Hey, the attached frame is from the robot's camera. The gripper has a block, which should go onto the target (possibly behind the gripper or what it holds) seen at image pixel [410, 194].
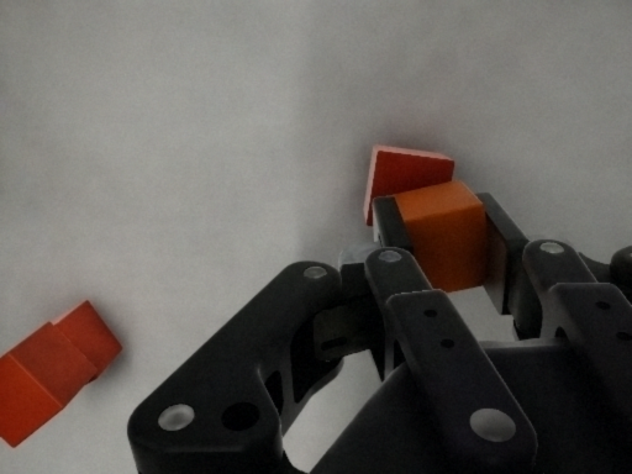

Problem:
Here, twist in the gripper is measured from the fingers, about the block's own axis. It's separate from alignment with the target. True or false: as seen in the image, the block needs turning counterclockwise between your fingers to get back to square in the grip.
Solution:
False
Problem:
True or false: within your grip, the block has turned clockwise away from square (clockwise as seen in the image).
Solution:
False
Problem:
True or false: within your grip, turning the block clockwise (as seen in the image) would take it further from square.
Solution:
False
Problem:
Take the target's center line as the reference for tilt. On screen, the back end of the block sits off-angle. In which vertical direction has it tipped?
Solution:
Down
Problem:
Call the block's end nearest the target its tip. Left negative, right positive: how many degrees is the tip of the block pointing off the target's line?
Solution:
-3°
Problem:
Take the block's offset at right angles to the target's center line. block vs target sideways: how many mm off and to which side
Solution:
5.6 mm, right
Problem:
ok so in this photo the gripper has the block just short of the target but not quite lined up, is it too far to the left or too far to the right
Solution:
too far to the right
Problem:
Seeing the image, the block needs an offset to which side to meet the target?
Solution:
The left
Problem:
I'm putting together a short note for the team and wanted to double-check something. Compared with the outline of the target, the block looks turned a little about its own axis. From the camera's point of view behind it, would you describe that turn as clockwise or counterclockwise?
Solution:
Counterclockwise
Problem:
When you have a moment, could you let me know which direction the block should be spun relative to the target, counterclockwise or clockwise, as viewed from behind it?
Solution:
Clockwise
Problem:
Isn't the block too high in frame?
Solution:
No
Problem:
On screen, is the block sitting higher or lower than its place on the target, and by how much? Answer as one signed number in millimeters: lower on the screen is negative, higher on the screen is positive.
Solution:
-9.2 mm
